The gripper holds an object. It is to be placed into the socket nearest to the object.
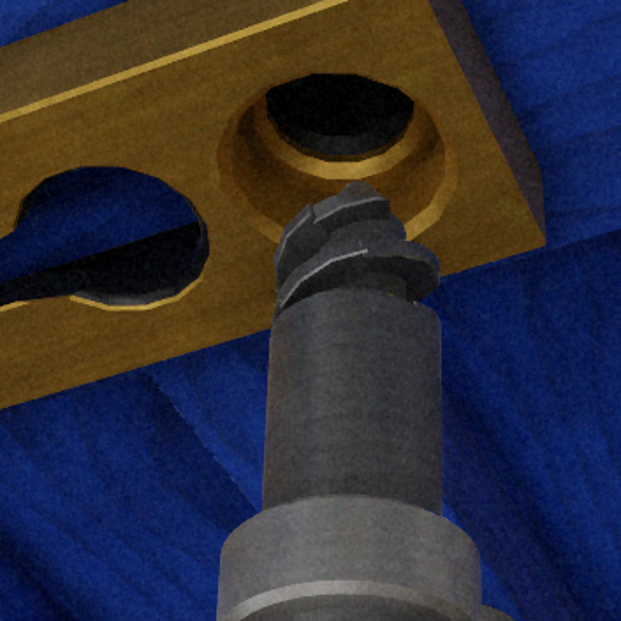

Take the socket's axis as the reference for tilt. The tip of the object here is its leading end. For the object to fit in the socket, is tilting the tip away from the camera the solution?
Yes
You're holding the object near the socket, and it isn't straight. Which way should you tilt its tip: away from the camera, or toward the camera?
away
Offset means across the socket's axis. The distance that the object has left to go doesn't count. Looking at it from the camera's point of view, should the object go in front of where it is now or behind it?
behind
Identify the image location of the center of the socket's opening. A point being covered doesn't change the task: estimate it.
(337, 165)
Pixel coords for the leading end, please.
(359, 187)
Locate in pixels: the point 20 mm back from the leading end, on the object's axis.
(354, 413)
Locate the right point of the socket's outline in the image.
(446, 170)
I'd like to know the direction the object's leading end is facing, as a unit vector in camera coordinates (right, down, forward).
[-0.01, -0.87, 0.48]
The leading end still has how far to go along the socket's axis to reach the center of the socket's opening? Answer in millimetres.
13.2 mm
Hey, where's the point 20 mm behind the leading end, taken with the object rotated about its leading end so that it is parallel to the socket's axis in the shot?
(354, 389)
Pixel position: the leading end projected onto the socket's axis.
(334, 279)
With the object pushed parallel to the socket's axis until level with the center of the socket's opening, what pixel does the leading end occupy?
(361, 73)
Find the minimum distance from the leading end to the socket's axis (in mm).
9.6
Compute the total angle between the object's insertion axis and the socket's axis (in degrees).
8
